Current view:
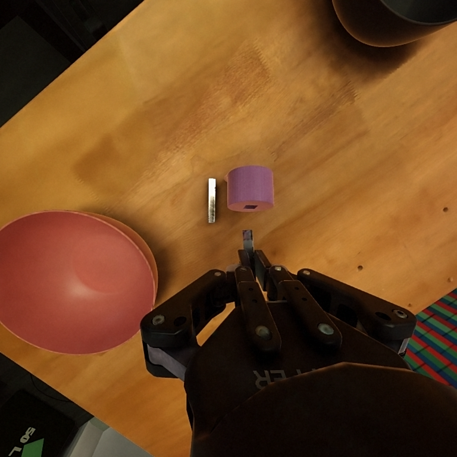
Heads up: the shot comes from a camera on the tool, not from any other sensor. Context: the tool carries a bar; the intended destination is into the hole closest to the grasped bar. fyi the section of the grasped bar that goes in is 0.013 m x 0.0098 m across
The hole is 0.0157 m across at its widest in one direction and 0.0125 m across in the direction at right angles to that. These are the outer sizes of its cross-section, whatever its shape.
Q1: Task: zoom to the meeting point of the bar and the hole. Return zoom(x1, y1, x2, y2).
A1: zoom(200, 180, 300, 280)
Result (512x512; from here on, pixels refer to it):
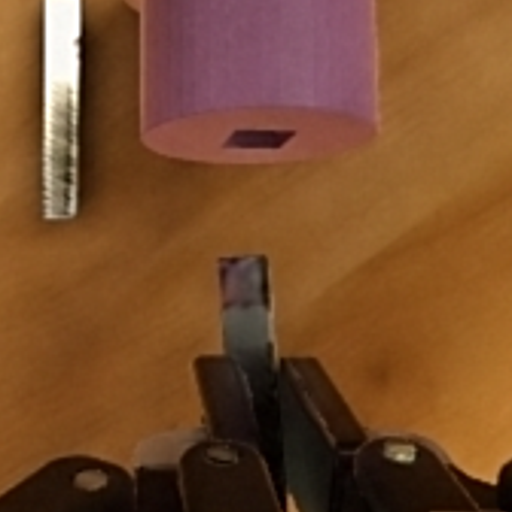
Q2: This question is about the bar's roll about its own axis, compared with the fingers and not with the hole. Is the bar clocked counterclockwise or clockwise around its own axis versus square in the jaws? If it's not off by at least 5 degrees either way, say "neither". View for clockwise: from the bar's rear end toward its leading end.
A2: counterclockwise
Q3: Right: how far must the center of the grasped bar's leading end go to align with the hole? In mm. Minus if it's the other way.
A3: +3.1
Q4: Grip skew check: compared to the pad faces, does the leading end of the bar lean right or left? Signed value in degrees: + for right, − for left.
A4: 0
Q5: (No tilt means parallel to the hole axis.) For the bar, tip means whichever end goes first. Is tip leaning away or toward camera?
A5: away
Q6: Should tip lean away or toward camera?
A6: toward
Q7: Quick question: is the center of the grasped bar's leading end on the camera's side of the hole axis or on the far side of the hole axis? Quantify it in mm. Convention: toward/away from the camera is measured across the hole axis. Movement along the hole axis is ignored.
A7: Can't tell exactly from this view: probably between 1.0 mm to the camera's side and 11.0 mm to the far side. A closer look or another angle would help.
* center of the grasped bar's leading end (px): [245, 263]
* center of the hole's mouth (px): [258, 139]
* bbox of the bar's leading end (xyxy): [217, 253, 270, 273]
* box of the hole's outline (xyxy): [219, 129, 299, 149]
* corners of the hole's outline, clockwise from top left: [235, 129], [299, 130], [278, 149], [219, 147]
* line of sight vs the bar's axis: 75 degrees
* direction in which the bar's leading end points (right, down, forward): [-0.02, -0.96, 0.27]
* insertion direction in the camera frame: [0.00, -0.99, 0.11]
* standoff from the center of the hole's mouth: 24.5 mm
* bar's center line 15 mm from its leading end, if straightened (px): [246, 339]
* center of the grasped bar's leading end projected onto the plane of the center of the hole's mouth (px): [242, 143]
